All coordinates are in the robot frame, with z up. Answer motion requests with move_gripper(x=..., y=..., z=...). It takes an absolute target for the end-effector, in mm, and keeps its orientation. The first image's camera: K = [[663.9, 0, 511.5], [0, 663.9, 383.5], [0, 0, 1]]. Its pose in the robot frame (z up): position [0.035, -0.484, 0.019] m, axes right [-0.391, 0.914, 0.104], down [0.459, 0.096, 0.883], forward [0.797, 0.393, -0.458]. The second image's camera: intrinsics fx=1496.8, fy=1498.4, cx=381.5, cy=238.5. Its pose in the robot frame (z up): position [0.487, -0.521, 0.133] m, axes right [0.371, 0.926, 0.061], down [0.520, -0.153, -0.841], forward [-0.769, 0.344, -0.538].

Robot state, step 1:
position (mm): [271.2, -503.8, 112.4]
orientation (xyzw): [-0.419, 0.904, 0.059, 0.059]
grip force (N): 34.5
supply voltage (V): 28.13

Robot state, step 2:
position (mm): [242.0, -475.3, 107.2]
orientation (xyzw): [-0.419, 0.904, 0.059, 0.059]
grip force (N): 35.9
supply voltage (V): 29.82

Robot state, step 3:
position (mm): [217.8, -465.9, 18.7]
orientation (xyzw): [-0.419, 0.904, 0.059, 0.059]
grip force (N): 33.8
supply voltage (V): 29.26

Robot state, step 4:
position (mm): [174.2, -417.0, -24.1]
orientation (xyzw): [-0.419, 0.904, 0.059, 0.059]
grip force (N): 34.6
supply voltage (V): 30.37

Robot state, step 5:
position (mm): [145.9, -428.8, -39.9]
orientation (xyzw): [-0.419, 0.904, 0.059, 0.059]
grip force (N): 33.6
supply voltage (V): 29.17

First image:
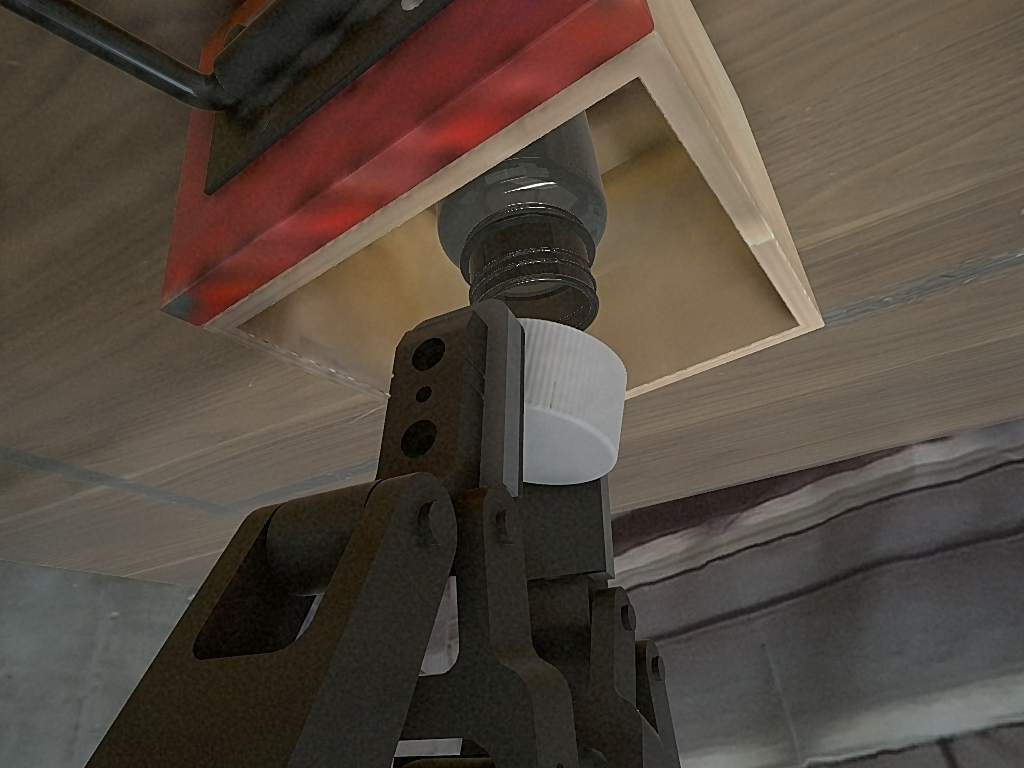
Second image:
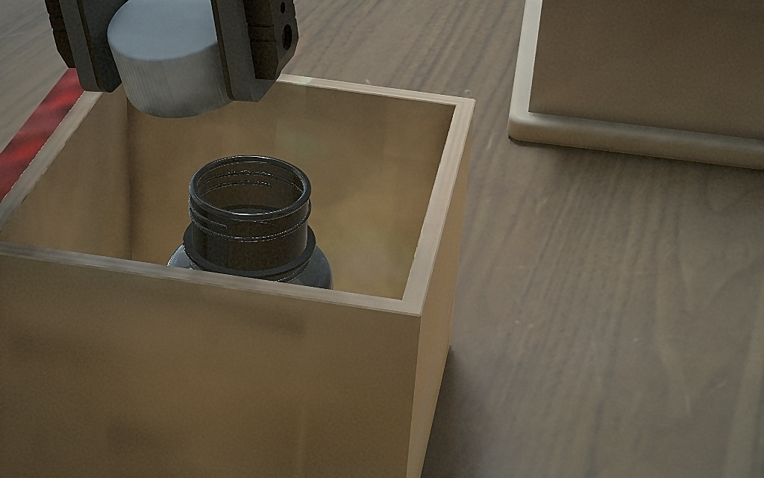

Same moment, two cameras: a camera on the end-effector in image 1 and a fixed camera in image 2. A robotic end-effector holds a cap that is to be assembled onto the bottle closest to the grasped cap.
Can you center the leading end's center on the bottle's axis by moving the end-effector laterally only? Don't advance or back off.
move_gripper(x=162.8, y=-418.1, z=-39.9)

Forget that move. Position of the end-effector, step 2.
[242.0, -475.3, 107.2]

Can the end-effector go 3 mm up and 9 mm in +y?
move_gripper(x=145.9, y=-419.8, z=-36.9)
